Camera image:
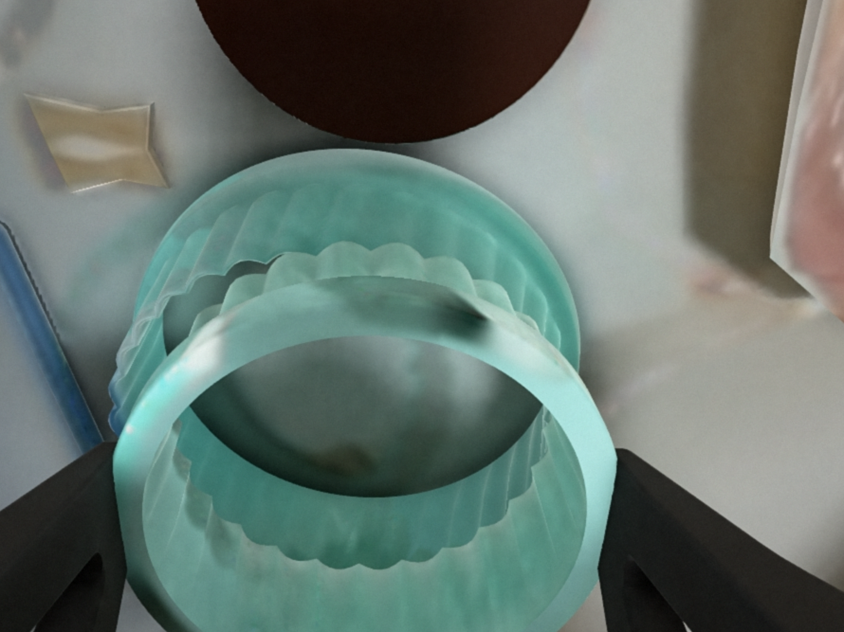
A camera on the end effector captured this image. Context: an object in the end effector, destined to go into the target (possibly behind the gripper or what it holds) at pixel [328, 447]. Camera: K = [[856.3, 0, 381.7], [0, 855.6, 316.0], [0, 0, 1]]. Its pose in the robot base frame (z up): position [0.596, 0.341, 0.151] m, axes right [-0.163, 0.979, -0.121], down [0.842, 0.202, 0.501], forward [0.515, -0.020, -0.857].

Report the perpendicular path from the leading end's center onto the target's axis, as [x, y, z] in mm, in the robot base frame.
[16.5, -5.7, 0.0]
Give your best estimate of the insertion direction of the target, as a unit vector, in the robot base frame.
[0.00, 0.00, -1.00]
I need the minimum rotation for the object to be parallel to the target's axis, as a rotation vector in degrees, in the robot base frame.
[8, 4, 0]
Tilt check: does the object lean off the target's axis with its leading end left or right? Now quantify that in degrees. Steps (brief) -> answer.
Leading end at (364, 424)
20 mm back along its center line: (365, 509)
If it were straight, that would be at (343, 513)
The difference has a component of 19.7 px right
At about 7.32 px/mm, that's 19.7 / 7.32 = 2.7 mm
Its rear end leans asin(2.7 / 20) = 8° that way, so its leading end points left
Answer: left, 8°
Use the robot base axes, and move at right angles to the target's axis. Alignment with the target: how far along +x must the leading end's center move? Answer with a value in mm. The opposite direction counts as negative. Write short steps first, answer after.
Move right ≈ -4.8 mm, along [0.05, 1.00, 0.00]
Move farther from the camera ≈ 16.8 mm, along [1.00, -0.05, 0.00]
x: -4.8 × 0.05 + 16.8 × 1.0 = 16.6 mm
Answer: 16.6
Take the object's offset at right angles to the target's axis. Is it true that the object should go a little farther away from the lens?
Yes
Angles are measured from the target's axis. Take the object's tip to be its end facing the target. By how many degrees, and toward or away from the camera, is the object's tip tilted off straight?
4 degrees, away from the camera.
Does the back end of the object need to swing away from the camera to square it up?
Yes
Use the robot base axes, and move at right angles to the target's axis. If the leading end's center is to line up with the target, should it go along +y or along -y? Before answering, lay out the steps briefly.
Move right ≈ -4.8 mm, along [0.05, 1.00, 0.00]
Move farther from the camera ≈ 16.8 mm, along [1.00, -0.05, 0.00]
y: -4.8 × 1.0 + 16.8 × -0.05 = -5.6 mm
Answer: -y
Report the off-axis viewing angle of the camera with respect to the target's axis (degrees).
40°
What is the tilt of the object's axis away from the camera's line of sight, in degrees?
35°
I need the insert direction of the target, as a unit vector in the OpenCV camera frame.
[0.12, -0.50, 0.86]
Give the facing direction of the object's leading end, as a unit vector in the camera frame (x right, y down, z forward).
[-0.03, -0.47, 0.88]
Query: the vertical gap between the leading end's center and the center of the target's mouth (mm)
12.4 mm
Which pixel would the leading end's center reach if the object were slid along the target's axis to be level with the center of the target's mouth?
(374, 380)
